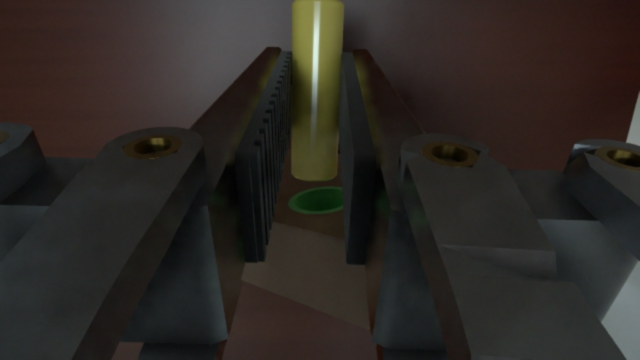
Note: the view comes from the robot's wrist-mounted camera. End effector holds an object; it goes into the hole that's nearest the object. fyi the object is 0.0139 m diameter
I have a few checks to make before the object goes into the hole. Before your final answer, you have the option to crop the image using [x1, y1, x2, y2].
[140, 10, 430, 300]
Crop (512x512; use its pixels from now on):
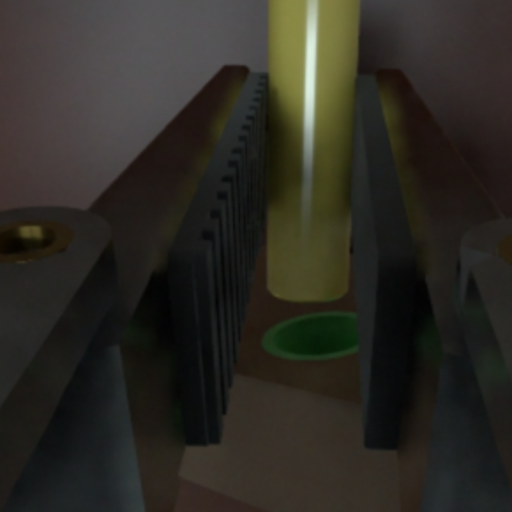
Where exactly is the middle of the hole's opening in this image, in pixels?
[321, 334]
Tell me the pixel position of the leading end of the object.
[307, 298]
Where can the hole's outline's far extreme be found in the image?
[319, 316]
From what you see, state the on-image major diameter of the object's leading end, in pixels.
74
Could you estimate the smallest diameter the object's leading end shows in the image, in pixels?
23
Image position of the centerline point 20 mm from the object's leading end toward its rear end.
[310, 183]
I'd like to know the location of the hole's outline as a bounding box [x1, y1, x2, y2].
[273, 315, 370, 355]
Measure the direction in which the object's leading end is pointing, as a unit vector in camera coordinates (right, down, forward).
[-0.03, 0.95, 0.31]
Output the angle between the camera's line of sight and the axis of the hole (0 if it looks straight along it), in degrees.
67
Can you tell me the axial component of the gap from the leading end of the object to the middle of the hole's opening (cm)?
0.68
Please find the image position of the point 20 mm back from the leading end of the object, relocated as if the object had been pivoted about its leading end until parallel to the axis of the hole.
[293, 184]
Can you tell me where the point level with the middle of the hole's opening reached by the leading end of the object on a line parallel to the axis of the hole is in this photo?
[311, 334]
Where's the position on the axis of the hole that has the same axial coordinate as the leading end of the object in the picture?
[317, 298]
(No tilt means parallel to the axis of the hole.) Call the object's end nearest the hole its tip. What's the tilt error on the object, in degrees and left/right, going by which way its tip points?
8° left
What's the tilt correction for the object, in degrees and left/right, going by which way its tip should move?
8° right
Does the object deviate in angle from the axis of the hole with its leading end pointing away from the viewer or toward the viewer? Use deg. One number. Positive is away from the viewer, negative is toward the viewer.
-2
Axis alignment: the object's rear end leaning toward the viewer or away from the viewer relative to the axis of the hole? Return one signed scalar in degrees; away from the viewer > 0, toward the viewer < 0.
2
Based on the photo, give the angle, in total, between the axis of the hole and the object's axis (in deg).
8
